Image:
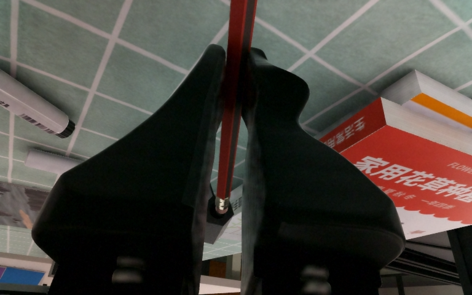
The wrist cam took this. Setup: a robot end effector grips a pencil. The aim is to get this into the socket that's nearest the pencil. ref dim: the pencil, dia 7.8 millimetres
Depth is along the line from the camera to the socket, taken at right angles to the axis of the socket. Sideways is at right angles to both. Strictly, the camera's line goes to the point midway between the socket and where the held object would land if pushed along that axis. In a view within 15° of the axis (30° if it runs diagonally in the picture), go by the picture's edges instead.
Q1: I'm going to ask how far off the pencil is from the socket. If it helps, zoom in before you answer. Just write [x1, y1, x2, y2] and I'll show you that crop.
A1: [170, 160, 270, 260]
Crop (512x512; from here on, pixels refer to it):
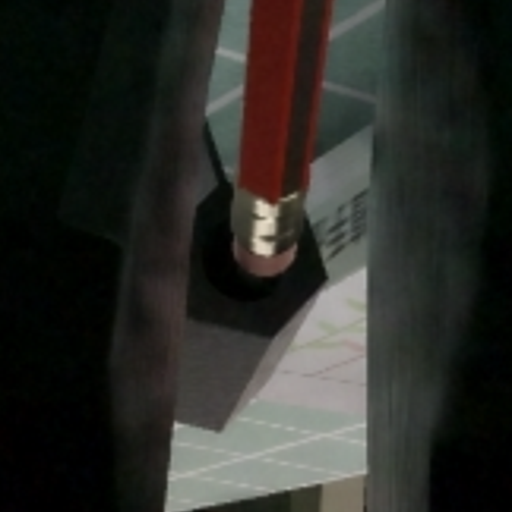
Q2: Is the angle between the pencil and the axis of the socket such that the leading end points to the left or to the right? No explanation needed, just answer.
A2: right
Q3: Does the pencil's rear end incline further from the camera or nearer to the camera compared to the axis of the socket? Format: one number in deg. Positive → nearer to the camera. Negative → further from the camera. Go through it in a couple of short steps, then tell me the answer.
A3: If it were straight, the pencil would be seen about 19° from end-on
It's seen about 28° from end-on
Its rear end leans 28 - 19 = 9° further from the camera, so its leading end points nearer to the camera
Answer: -9
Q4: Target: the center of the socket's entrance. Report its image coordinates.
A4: (246,257)
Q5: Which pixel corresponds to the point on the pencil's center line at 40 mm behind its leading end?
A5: (286,41)
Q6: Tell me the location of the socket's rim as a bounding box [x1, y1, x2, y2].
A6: [201, 213, 290, 302]
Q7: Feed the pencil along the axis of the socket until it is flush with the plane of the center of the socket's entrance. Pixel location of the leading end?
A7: (260,258)
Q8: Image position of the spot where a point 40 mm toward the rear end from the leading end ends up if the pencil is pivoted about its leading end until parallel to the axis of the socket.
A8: (325,114)
